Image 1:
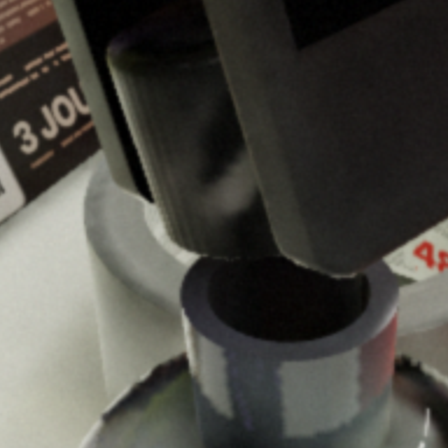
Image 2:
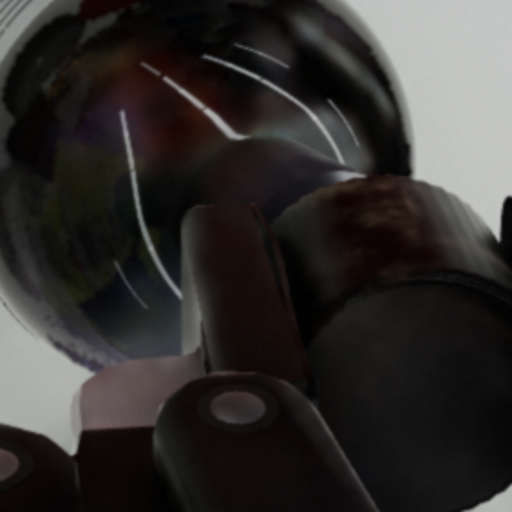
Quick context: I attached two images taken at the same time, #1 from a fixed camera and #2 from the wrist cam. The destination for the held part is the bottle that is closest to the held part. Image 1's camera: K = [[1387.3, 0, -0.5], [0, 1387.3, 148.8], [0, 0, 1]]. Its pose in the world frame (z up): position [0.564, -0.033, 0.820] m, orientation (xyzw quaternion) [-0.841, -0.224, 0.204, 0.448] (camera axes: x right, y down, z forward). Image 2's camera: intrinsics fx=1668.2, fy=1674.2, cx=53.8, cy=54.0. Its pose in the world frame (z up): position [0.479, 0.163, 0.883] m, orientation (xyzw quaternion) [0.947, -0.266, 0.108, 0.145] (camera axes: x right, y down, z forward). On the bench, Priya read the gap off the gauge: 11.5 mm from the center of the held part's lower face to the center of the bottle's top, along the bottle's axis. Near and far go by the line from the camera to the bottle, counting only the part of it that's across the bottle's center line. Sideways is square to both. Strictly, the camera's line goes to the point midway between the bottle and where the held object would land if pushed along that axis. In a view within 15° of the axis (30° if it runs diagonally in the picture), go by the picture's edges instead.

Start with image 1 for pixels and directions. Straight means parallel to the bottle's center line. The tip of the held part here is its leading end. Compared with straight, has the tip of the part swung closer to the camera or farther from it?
closer
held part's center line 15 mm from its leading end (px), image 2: (405, 374)
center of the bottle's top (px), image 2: (326, 271)
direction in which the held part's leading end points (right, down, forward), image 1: [0.36, 0.87, 0.33]
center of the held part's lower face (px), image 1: (293, 190)
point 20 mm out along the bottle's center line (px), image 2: (416, 341)
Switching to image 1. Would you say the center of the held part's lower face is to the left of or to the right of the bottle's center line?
right
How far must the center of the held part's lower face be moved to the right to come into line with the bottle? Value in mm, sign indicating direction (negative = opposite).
-1.0
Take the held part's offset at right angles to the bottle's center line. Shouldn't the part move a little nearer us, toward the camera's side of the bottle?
Yes
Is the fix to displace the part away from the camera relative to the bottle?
No
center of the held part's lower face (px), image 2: (371, 295)
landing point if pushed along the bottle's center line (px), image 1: (296, 281)
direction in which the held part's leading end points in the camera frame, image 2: [-0.03, -0.35, 0.94]
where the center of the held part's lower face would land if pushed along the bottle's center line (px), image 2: (322, 257)
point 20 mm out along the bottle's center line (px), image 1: (279, 124)
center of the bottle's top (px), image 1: (287, 289)
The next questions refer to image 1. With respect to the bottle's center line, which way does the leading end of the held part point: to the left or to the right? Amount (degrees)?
14° right
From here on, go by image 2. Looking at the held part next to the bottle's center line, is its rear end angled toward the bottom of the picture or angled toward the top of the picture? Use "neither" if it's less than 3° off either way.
down
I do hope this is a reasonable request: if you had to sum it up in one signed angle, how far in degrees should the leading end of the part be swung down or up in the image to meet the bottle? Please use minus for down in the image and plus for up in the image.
-15°
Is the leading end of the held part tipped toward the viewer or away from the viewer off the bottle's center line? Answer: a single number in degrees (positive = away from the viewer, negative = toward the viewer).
7
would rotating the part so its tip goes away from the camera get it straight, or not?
no
